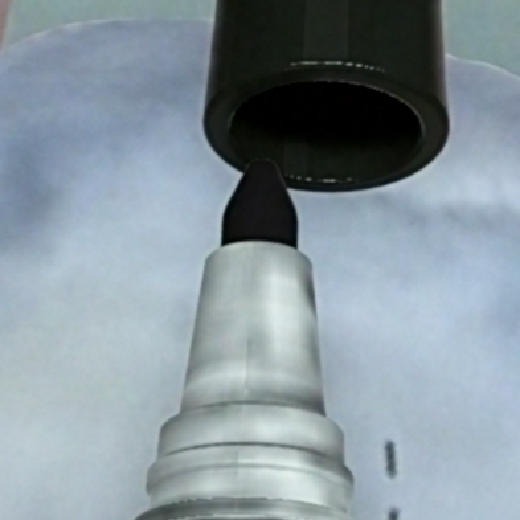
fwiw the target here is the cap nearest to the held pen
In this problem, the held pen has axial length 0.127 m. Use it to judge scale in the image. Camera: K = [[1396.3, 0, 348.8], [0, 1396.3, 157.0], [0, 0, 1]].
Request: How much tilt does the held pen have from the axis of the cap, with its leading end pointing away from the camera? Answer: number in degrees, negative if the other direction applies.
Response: -1
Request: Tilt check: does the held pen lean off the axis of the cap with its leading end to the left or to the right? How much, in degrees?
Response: Left, 1°
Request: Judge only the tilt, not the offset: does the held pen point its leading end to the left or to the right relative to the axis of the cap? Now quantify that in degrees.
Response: Left, 1°
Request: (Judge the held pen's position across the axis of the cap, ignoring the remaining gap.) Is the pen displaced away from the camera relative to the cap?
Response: Yes
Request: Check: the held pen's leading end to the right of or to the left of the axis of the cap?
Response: Left
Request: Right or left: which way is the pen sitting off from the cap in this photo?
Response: left
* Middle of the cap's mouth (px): (326, 135)
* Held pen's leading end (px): (262, 163)
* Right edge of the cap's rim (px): (422, 138)
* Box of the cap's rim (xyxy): [230, 83, 422, 181]
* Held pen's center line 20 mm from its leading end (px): (251, 448)
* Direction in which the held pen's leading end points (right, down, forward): [0.00, -0.87, 0.49]
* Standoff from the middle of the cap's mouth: 0 mm
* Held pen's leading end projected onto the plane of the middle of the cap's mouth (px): (262, 161)
